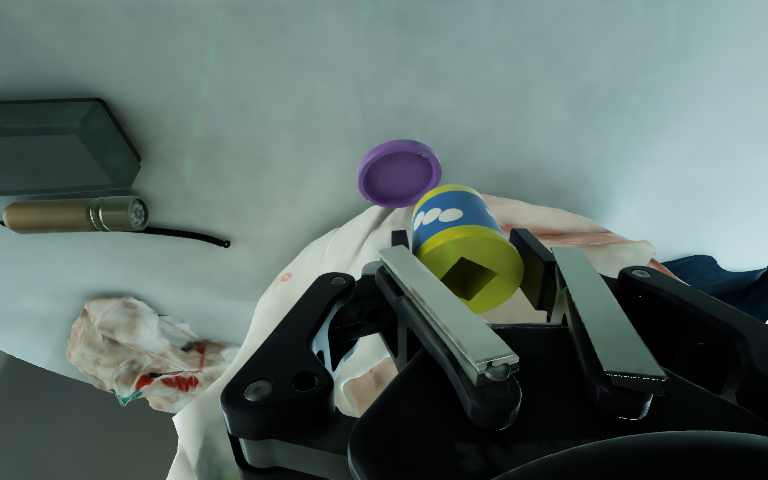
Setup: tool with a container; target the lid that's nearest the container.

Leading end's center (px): (448, 214)
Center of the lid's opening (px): (399, 180)
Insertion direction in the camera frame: [-0.08, -0.79, 0.61]
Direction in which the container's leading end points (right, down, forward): [-0.01, -0.62, 0.78]
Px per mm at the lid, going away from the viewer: 1.2
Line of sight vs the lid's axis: 43°
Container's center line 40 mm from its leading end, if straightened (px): (465, 280)
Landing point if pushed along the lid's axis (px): (436, 166)
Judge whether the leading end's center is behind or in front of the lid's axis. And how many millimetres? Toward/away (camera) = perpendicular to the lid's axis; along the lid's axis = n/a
In front, 4 mm
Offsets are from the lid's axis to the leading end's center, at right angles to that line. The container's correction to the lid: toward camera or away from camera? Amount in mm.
Away from camera, 4 mm.
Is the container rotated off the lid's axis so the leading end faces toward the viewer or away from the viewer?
Away
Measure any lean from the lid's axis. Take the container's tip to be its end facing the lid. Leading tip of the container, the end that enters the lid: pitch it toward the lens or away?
Toward the lens
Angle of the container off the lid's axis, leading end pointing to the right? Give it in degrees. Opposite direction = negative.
1
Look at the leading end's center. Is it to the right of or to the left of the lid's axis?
Right
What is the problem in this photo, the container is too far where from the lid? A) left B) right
B
